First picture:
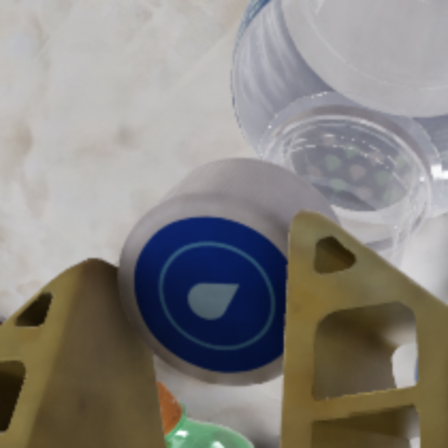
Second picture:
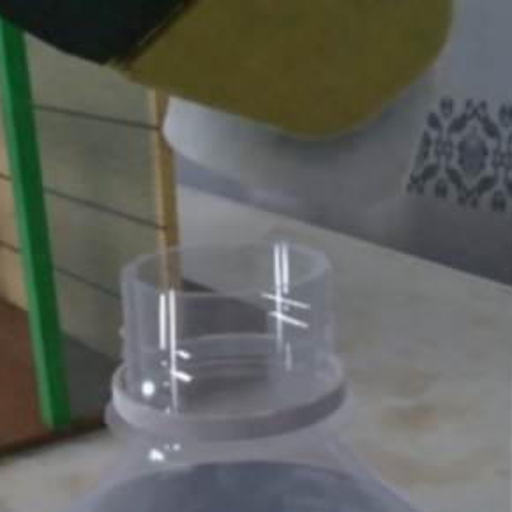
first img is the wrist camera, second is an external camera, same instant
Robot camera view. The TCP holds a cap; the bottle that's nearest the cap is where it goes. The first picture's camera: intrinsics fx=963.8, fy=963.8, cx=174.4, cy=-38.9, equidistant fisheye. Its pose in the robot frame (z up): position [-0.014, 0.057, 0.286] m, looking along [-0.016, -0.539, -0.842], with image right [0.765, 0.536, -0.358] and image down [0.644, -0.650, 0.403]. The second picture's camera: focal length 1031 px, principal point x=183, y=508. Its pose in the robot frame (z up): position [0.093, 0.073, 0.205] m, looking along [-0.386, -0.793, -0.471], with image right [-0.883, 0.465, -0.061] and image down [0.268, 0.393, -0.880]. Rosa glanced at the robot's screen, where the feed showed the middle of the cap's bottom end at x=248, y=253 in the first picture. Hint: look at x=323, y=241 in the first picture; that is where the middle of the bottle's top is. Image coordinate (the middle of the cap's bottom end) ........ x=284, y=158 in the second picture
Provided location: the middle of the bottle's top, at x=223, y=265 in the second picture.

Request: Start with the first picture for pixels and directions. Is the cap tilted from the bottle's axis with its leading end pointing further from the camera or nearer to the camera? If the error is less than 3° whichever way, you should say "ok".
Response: Further
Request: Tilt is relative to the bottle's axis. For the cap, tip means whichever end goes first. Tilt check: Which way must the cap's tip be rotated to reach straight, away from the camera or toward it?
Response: The tip must be rotated 16.0° toward the camera.
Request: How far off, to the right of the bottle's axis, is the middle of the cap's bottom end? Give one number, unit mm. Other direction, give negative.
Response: -10
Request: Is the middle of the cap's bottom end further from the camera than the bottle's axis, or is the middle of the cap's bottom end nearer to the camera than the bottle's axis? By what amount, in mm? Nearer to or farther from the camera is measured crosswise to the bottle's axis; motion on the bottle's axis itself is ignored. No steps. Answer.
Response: 2 mm nearer
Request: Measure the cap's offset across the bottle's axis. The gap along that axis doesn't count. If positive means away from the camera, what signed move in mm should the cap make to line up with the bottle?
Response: +2 mm
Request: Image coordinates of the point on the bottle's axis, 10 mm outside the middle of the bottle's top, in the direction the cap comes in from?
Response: x=307, y=282
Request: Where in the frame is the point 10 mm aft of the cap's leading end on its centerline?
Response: x=227, y=281
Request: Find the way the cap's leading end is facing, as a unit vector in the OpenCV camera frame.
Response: [0.36, -0.13, 0.92]
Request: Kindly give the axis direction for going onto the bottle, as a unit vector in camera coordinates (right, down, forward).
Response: [0.36, -0.40, 0.84]
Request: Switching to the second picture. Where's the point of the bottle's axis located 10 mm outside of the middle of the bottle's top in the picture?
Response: x=220, y=183
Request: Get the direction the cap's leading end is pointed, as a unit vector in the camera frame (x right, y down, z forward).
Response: [-0.20, 0.80, 0.56]
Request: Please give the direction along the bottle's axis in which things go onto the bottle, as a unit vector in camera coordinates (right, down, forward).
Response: [0.06, 0.88, 0.47]
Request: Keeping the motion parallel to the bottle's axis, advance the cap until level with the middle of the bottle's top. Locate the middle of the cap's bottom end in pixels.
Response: x=286, y=249
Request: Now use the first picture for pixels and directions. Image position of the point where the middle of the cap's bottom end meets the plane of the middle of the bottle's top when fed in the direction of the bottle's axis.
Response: x=270, y=207
